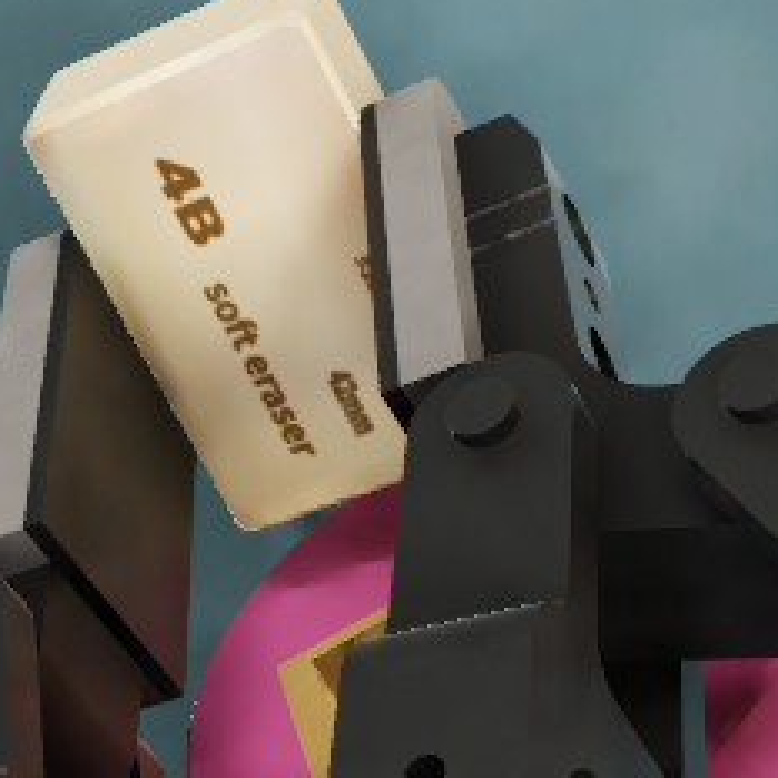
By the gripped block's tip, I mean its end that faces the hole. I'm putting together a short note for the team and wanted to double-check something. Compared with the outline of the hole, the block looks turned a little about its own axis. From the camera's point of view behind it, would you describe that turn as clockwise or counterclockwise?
Clockwise

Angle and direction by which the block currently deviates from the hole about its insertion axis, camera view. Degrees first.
16° clockwise

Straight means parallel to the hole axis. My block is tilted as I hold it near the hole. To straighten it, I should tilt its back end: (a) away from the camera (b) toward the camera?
b

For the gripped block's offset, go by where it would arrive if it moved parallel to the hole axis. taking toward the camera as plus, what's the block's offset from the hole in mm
-20 mm

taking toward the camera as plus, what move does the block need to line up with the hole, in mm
+20 mm
